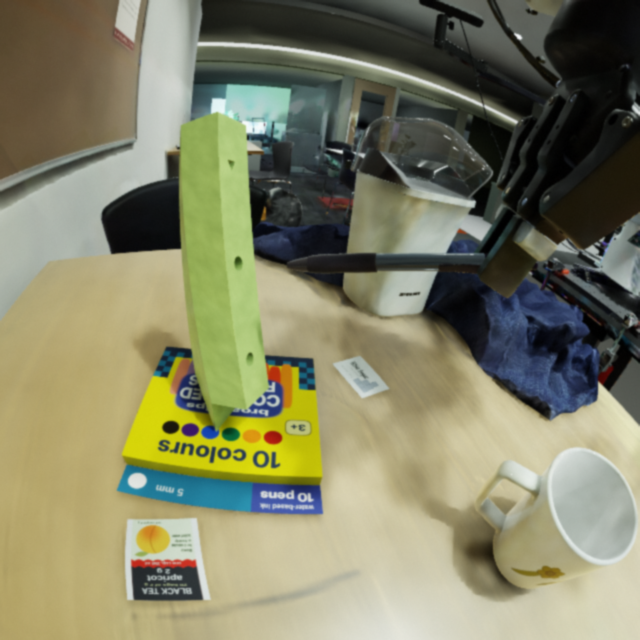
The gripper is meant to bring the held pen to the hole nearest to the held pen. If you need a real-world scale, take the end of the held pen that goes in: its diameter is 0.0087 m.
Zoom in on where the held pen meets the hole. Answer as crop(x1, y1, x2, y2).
crop(180, 210, 330, 360)
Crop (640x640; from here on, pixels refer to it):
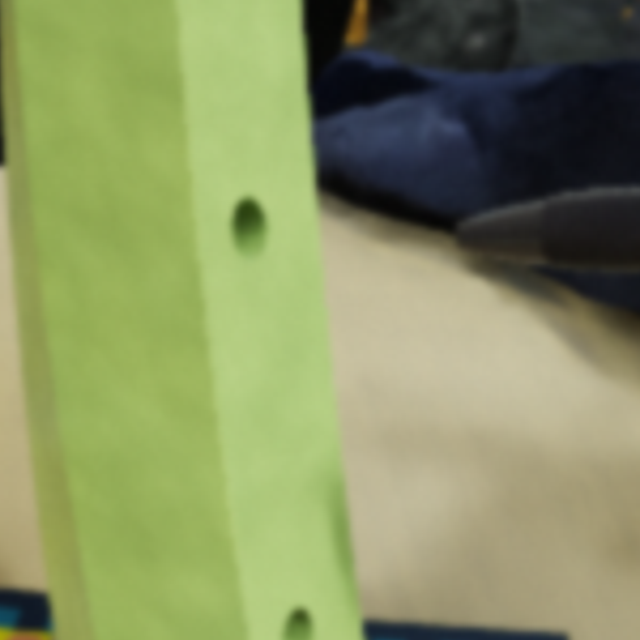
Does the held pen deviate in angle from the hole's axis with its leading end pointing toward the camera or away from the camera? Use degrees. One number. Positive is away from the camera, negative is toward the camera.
0
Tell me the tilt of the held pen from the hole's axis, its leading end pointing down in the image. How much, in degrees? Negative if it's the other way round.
0
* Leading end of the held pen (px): (458, 236)
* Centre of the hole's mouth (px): (249, 229)
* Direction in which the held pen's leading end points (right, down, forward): [-0.95, -0.02, 0.32]
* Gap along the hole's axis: 34.1 mm
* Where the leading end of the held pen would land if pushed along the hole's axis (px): (253, 247)
